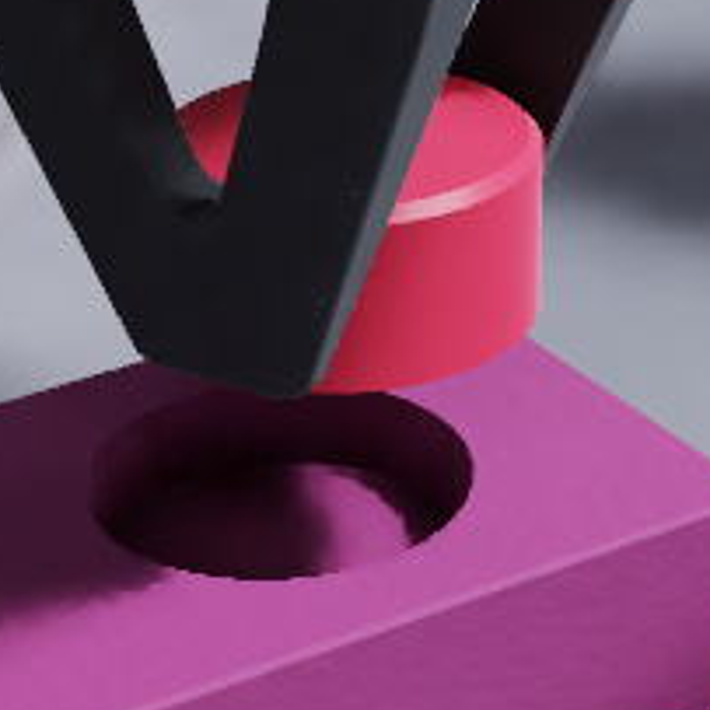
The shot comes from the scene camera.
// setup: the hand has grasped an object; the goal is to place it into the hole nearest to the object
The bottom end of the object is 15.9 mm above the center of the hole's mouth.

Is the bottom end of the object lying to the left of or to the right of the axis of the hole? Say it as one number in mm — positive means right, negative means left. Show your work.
Lower end at (345, 302), hole at (277, 473)
Gap along the axis ≈ 15.9 mm
Pushed straight in, it lands at (350, 477)
Its miss has a component of 73.0 px right
Scale that way ≈ 12.26 px/mm
Offset = 73.0 / 12.26 = 6.0 mm
=> 6.0
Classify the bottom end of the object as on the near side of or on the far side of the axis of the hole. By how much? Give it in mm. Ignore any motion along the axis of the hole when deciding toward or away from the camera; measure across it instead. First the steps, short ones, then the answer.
Lower end at (345, 302), hole at (277, 473)
Gap along the axis ≈ 15.9 mm
Pushed straight in, it lands at (350, 477)
Its miss has a component of 7.8 px to the near side
Scale that way ≈ 6.21 px/mm
Offset = 7.8 / 6.21 = 1.3 mm
=> near side, 1.3 mm
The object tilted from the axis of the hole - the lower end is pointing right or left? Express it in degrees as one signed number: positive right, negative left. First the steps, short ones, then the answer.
Lower end at (345, 302)
10 mm back along its center line: (341, 182)
If it were straight, that would be at (341, 183)
The difference has a component of 0.9 px right
At about 13.28 px/mm, that's 0.9 / 13.28 = 0.1 mm
Its back end leans asin(0.1 / 10) = 1° that way, so its lower end points left
=> -1
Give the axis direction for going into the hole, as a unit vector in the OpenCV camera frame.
[0.08, 0.84, 0.54]
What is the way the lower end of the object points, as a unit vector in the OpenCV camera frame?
[0.07, 0.84, 0.53]
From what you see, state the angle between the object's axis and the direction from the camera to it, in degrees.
64 degrees
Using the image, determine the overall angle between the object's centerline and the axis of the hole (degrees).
1 degree
